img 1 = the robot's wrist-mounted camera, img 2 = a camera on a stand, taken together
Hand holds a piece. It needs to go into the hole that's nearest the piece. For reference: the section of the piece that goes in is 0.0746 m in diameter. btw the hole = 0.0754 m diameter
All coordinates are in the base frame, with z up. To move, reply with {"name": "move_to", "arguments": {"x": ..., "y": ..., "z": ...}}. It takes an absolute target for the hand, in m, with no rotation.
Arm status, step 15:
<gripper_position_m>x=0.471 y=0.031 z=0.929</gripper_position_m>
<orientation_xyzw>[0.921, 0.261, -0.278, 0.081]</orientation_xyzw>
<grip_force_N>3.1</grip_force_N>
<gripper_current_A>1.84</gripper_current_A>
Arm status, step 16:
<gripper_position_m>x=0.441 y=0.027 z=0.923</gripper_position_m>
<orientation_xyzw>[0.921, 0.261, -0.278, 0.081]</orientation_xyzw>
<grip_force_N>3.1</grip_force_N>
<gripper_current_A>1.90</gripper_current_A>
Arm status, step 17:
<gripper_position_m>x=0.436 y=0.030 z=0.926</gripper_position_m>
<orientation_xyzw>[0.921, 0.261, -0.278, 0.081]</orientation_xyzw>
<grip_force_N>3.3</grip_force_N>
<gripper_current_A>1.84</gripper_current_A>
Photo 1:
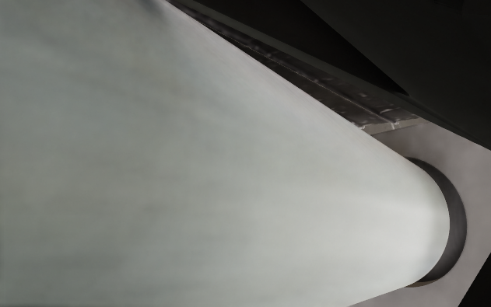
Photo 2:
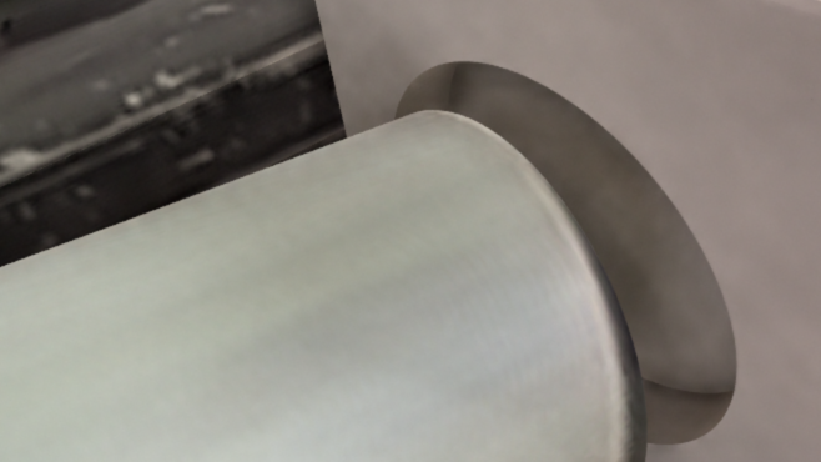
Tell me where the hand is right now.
x=0.436 y=0.030 z=0.926

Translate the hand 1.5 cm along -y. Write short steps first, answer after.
Now at x=0.436 y=0.030 z=0.926
Move by x=0.000 y=-0.015 z=0.000
x: 0.436 + 0.000 = 0.436
y: 0.030 - 0.015 = 0.015
z: 0.926 + 0.000 = 0.926
=> {"name": "move_to", "arguments": {"x": 0.436, "y": 0.015, "z": 0.926}}
